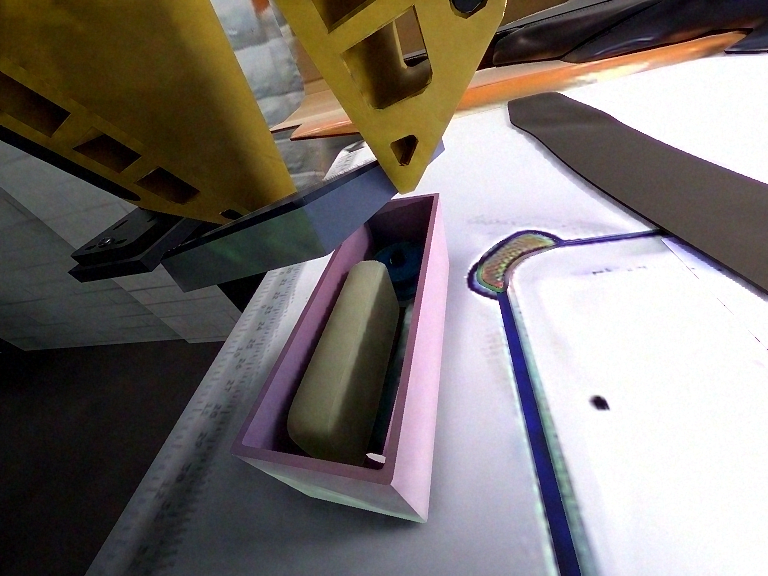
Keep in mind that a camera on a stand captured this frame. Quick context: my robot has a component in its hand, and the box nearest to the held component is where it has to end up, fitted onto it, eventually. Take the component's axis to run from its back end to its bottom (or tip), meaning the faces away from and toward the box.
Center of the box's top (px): (367, 280)
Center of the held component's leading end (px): (359, 196)
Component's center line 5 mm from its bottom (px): (352, 180)
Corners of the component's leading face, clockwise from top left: (181, 293), (368, 179), (445, 149), (327, 255)
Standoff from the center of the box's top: 15.6 mm
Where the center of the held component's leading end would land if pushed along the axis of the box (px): (373, 239)
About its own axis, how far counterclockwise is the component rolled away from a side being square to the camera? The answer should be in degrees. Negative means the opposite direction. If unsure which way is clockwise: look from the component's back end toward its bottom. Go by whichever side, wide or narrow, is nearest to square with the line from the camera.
-28
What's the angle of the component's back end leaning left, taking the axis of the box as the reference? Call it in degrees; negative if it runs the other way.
3
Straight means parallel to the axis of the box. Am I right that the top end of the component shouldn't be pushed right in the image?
No
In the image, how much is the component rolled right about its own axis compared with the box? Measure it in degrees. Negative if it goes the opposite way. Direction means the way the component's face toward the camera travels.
-3
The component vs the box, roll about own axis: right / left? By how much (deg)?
Left, 3°
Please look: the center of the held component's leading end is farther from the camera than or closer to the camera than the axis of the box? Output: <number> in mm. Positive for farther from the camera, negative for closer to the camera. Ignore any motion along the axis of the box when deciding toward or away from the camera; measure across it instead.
19.2
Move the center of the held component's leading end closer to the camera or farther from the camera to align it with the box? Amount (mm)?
Closer, 19.2 mm
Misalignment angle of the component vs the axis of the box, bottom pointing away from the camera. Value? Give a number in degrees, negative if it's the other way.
-17
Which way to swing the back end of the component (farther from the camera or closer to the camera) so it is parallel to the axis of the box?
Closer
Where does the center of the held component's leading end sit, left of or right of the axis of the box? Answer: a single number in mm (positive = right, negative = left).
6.2
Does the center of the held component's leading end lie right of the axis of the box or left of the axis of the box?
Right
